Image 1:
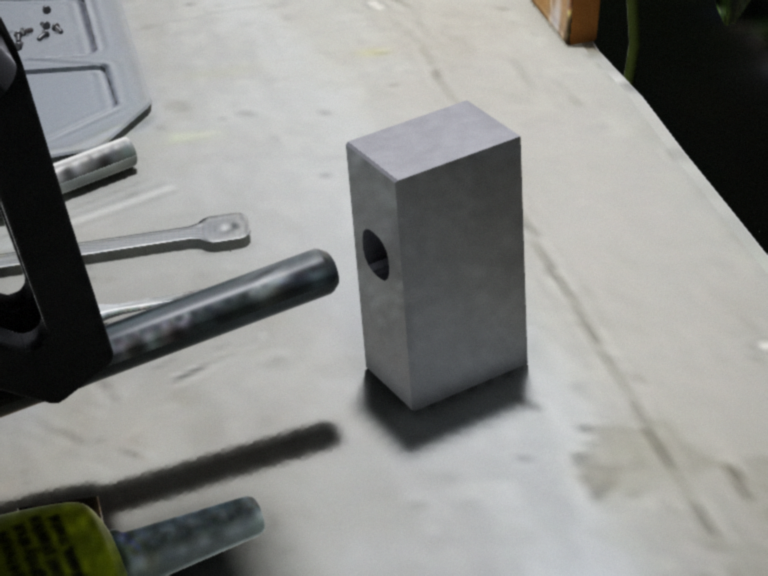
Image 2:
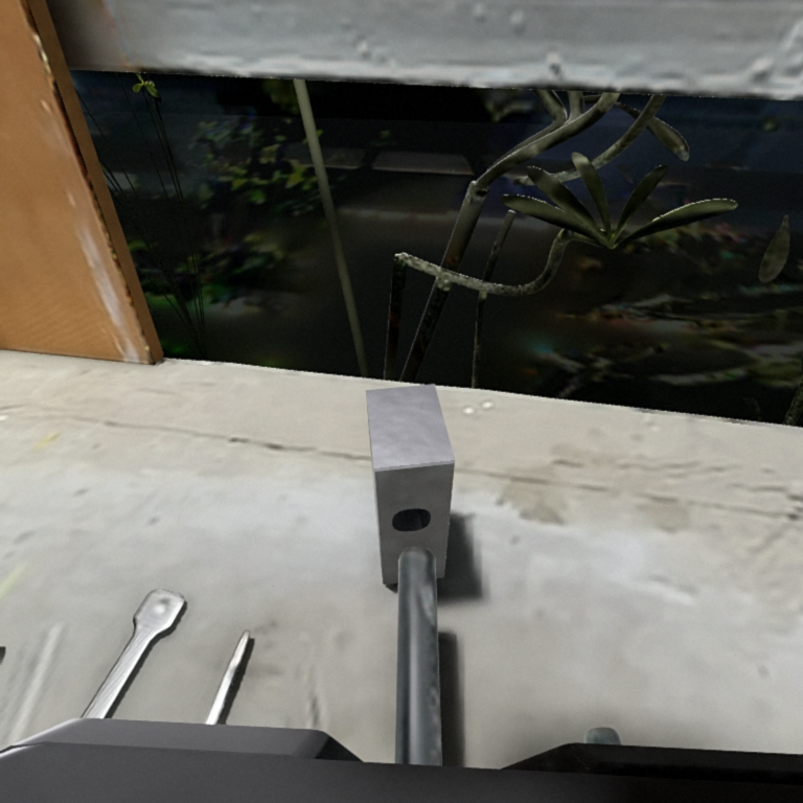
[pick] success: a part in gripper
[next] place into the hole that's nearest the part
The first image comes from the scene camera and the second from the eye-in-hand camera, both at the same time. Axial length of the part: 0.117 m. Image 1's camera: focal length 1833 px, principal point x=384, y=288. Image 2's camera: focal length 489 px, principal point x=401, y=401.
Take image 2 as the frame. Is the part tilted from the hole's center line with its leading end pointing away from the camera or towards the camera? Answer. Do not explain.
towards

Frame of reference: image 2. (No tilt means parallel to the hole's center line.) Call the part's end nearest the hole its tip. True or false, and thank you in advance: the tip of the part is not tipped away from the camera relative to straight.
True

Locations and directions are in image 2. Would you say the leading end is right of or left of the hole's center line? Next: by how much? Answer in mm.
0 mm

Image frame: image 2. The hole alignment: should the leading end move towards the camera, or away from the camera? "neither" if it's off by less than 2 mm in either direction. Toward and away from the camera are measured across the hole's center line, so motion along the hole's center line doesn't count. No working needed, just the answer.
neither
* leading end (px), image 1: x=333, y=267
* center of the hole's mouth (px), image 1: x=375, y=254
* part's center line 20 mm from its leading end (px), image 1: x=237, y=302
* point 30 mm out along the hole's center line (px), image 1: x=240, y=306
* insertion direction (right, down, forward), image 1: [0.86, -0.33, 0.40]
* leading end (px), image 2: x=417, y=551
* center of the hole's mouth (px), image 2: x=411, y=520
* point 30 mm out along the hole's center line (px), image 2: x=430, y=639
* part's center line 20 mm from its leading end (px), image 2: x=417, y=639
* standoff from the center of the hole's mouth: 10 mm
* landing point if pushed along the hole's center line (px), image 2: x=411, y=518
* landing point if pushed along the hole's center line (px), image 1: x=375, y=251
